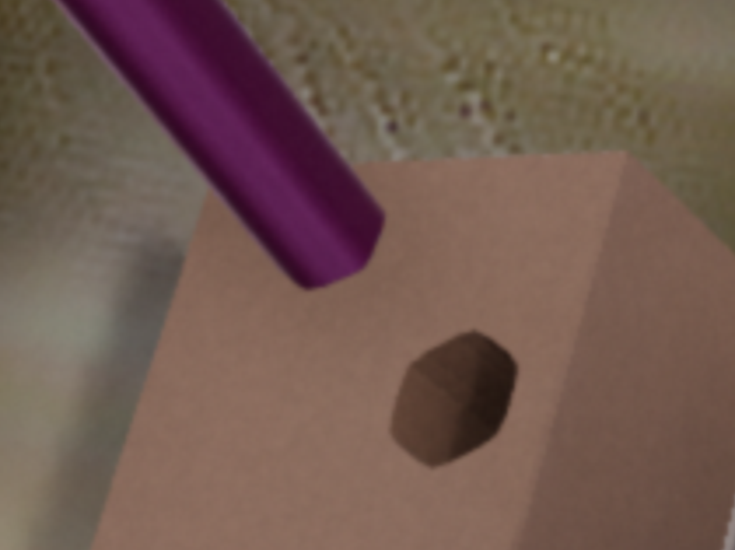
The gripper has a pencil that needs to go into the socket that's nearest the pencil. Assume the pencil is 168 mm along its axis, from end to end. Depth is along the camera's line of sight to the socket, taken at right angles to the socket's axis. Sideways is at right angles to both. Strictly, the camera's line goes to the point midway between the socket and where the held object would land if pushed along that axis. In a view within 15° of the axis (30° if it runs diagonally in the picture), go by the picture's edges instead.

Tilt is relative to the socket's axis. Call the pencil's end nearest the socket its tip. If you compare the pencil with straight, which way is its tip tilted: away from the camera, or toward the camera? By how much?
Away from the camera, 2 degrees

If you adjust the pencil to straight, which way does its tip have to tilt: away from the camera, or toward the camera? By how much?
Toward the camera, 2 degrees

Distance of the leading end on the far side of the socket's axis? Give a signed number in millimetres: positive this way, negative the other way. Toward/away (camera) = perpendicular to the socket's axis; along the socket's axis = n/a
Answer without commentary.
+6.5

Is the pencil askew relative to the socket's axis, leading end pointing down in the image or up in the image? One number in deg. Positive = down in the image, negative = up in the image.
+9

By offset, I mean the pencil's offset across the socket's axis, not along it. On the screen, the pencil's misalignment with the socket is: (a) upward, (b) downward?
(a) upward

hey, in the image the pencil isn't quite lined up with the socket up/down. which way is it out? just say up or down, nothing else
up
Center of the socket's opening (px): (453, 398)
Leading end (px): (332, 242)
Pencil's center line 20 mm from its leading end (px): (184, 55)
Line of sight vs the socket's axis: 44°

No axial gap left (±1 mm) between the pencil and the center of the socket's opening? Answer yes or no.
No
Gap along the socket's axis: 11.5 mm
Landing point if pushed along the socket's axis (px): (429, 320)
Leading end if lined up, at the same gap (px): (356, 322)
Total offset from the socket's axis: 7.2 mm
